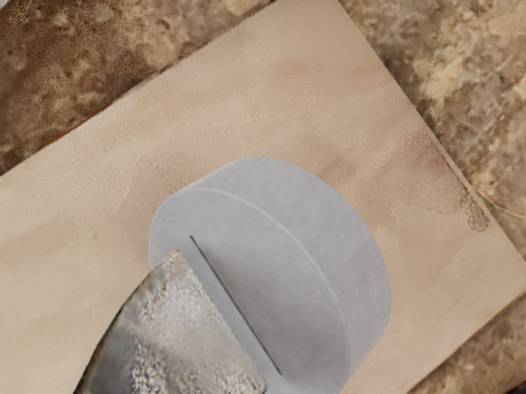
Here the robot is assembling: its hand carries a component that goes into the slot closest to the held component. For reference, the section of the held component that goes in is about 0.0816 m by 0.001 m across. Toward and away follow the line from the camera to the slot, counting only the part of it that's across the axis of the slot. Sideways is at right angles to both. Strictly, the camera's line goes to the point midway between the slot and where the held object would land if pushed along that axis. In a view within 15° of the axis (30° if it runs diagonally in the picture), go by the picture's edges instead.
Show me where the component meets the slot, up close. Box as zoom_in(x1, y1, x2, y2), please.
zoom_in(60, 134, 320, 394)
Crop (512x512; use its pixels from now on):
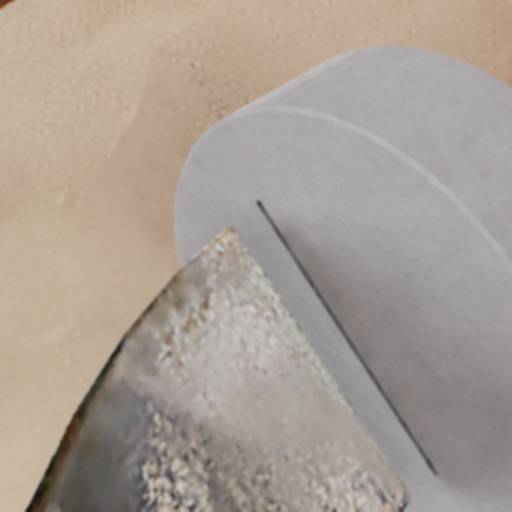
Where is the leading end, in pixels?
(322, 362)
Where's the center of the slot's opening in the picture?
(347, 338)
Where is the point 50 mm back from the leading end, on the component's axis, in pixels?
(203, 484)
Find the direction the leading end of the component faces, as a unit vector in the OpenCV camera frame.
[0.42, -0.30, 0.85]
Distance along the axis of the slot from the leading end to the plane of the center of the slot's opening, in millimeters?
8.6 mm
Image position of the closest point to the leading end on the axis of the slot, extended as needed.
(324, 357)
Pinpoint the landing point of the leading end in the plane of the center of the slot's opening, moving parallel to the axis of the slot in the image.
(344, 343)
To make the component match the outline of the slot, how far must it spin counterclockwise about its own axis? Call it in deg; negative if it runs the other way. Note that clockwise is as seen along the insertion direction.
0
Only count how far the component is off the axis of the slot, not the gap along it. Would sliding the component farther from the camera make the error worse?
Yes
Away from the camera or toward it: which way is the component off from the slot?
away
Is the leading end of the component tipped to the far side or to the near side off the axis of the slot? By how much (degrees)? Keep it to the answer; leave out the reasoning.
Far side, 15 degrees
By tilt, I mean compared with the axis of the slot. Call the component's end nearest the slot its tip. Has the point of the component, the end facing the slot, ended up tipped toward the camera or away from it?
Away from it
